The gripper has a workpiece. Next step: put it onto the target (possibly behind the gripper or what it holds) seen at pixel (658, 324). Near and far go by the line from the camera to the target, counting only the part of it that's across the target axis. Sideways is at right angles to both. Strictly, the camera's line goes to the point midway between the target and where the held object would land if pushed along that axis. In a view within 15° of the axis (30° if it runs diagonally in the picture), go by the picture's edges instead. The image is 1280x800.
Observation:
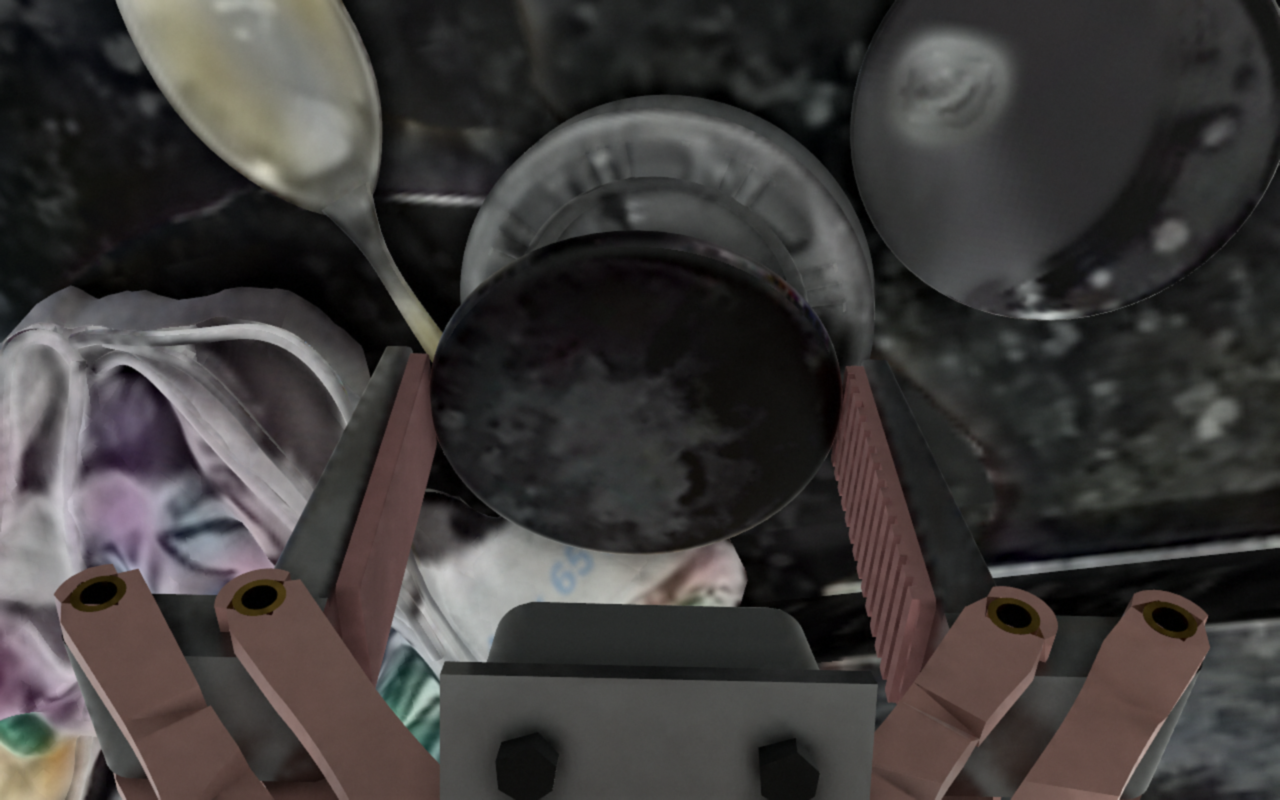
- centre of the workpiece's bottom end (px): (635, 402)
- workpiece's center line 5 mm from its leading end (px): (635, 422)
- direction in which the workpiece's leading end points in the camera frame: [0.01, -0.65, 0.76]
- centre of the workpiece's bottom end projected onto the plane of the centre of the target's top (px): (654, 359)
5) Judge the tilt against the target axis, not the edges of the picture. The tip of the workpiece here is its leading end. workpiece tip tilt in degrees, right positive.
-15
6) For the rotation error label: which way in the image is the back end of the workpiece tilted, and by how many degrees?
Right, 15°
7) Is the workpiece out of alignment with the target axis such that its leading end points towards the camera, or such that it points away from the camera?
towards
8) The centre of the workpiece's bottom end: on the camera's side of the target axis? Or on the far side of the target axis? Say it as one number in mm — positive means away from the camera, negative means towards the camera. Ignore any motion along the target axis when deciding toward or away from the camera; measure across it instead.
+7
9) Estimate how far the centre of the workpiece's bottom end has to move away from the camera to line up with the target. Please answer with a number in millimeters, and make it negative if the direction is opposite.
-7
